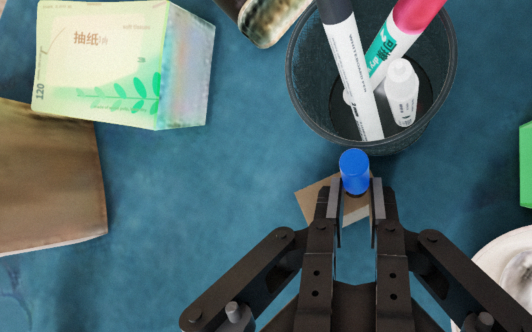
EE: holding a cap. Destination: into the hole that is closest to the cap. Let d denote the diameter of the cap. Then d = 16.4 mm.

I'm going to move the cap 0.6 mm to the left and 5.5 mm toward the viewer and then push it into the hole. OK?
No. That move goes the wrong way. Tilt the cap's back end 5 degrees away from the viewer, pivoting on its leading end. Move the cap 0.6 mm to the left and 5.5 mm away from the viewer. Then guide it straight in.

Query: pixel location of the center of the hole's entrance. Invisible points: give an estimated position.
[355, 186]

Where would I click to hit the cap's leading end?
[356, 181]

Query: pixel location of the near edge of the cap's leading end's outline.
[357, 194]

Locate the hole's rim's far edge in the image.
[354, 174]

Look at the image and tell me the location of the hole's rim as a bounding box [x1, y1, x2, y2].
[343, 174, 368, 197]

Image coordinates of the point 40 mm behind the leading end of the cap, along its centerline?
[353, 162]

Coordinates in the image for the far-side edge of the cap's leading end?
[355, 168]

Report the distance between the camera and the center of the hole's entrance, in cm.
21.7 cm

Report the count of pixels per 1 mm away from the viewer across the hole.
1.4

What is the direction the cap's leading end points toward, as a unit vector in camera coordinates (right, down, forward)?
[0.11, 0.22, 0.97]

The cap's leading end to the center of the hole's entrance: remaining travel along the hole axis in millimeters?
26.9 mm

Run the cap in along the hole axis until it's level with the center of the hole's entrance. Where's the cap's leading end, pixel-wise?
[357, 193]

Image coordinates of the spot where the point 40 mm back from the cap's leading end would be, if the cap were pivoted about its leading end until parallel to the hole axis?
[354, 156]

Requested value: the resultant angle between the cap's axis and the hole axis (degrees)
5 degrees
